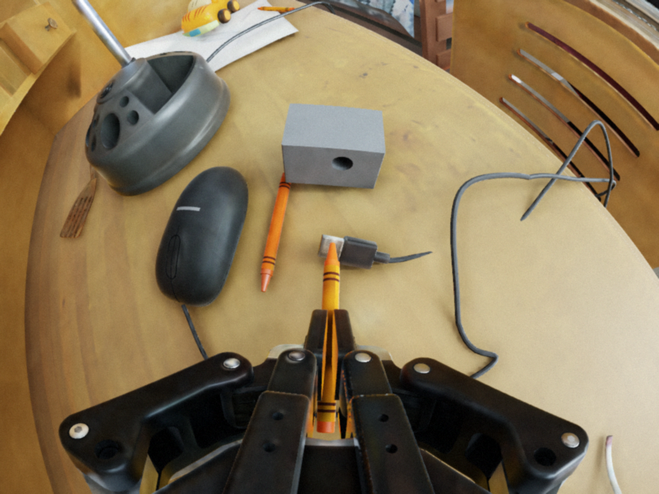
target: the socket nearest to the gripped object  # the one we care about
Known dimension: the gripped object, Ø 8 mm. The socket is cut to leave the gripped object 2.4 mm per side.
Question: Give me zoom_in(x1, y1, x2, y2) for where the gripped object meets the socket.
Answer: zoom_in(260, 110, 440, 290)
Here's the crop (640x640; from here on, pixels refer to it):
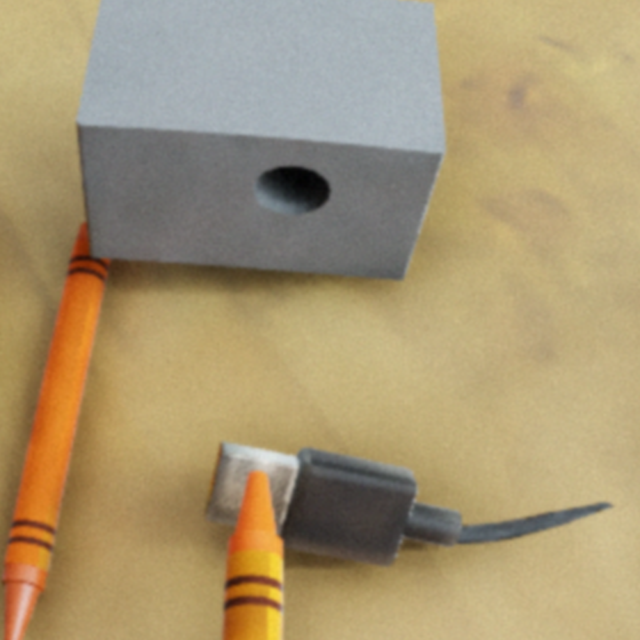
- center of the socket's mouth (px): (291, 190)
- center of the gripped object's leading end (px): (257, 473)
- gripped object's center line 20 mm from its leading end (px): (253, 602)
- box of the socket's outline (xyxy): [253, 165, 330, 214]
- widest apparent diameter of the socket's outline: 77 px
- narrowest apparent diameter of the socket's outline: 48 px
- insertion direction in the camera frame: [0.05, -0.92, 0.40]
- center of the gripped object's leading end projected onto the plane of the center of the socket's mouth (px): (271, 196)
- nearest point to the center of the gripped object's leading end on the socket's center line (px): (281, 469)
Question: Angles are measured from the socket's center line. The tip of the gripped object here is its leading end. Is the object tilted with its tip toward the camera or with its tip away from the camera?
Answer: It's tilted 5° with its tip away from the camera.
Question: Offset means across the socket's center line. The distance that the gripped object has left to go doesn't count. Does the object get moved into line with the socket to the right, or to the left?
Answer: right
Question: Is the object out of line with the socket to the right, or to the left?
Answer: left
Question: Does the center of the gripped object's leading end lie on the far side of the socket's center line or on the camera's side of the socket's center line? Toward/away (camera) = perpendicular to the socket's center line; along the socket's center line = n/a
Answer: far side
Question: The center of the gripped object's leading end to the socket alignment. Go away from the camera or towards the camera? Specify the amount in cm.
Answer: towards, 0.18 cm
